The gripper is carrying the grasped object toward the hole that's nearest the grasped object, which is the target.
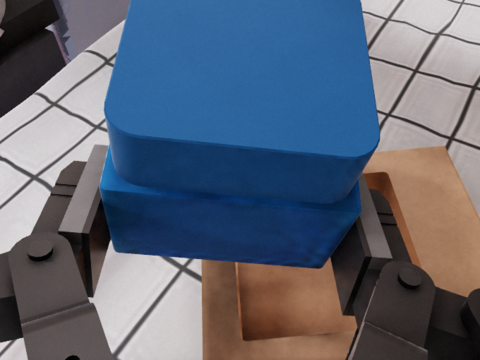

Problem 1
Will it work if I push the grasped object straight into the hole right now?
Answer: Not yet. Tilt the grasped object's back end 11 degrees to the left and 9 degrees further from the camera, pivoting on its lower end. Twist it 6 degrees anticlockwise, as seen from its back end. Move the grasped object 33 mm to the right and 9 mm nearer to the camera. Then push it straight in.

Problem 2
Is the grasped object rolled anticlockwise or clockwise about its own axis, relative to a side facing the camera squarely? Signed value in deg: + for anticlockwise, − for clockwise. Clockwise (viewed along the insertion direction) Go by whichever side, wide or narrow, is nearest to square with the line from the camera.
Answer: 5

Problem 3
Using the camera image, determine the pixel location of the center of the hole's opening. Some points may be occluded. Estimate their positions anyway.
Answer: (323, 245)

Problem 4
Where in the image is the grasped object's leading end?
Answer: (226, 171)

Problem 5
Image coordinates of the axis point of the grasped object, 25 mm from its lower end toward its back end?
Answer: (234, 126)

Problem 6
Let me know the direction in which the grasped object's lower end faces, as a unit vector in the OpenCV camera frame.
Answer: [-0.13, 0.55, 0.82]

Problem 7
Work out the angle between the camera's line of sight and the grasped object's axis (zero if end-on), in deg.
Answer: 32 degrees

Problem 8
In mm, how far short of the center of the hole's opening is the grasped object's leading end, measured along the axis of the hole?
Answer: 32 mm

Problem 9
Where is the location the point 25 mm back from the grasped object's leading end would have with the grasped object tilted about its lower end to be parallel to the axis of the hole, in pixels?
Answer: (219, 115)

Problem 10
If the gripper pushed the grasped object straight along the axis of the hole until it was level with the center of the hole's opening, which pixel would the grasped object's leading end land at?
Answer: (233, 226)
